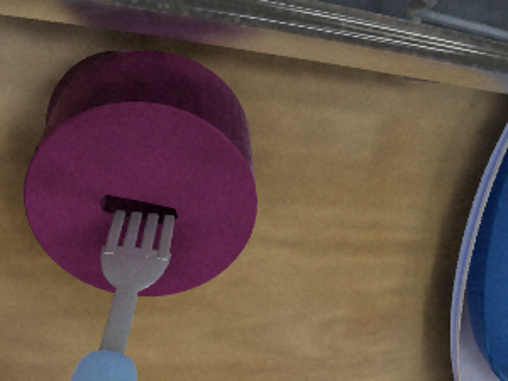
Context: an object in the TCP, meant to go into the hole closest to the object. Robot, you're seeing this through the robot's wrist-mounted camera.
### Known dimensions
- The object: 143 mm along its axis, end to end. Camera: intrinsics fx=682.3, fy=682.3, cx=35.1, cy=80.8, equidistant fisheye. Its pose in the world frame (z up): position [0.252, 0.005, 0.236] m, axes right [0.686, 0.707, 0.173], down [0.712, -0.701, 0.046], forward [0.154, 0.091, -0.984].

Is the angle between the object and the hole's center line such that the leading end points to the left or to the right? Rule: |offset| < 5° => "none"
none
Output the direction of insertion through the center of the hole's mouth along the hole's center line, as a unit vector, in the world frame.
[0.00, 0.52, -0.86]
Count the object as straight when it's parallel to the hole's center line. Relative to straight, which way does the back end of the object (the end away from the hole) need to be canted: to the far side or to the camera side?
Camera side
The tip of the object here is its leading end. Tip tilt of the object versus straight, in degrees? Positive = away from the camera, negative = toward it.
-3°
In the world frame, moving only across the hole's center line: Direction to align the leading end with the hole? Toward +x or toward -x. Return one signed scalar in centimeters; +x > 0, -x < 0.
-0.2
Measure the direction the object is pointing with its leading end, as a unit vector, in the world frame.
[-0.01, 0.57, -0.82]
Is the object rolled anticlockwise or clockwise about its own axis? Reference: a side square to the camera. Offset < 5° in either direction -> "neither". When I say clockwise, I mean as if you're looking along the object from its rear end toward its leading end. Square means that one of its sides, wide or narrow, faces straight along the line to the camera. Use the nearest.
Anticlockwise
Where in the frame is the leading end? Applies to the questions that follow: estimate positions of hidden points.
(145, 213)
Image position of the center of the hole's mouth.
(138, 209)
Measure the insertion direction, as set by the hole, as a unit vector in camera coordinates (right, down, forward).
[0.22, -0.40, 0.89]
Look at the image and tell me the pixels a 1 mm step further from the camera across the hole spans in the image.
2.8
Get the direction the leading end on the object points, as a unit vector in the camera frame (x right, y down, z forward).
[0.26, -0.44, 0.86]
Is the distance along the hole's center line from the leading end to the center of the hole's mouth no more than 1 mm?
Yes
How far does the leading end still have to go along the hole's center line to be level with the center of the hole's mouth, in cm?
0.1 cm
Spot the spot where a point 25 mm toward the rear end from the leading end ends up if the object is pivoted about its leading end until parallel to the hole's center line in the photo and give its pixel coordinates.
(136, 268)
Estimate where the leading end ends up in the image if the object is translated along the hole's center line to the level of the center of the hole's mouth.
(145, 212)
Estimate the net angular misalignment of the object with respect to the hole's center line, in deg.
4°
